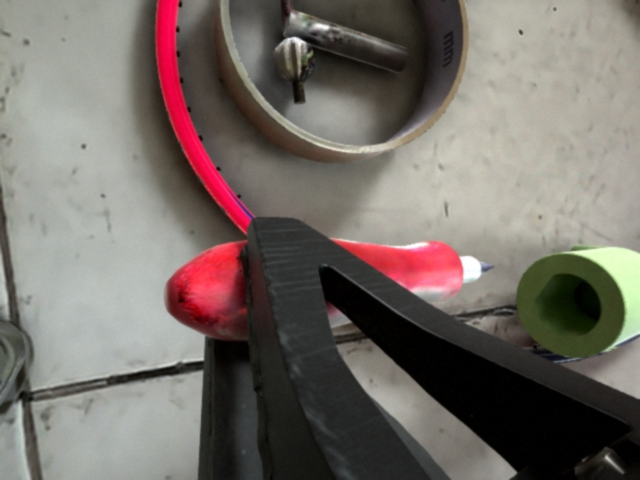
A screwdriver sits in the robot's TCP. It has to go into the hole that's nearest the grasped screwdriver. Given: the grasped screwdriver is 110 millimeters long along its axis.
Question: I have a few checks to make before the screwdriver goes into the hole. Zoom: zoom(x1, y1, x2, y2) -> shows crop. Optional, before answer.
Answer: zoom(350, 140, 640, 430)
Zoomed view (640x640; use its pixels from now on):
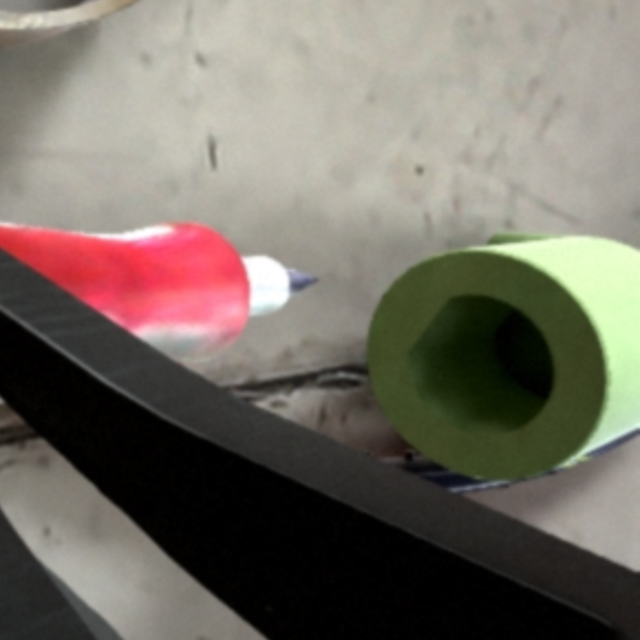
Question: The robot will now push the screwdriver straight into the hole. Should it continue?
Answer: No. Move the screwdriver 16.8 mm toward the bottom of the picture and 9.5 mm nearer to the camera. Then slide it straight in.
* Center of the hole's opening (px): [476, 364]
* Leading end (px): [319, 280]
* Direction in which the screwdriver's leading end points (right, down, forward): [0.76, -0.01, 0.65]
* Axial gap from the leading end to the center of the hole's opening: 21.3 mm
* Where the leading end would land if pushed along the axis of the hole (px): [387, 271]
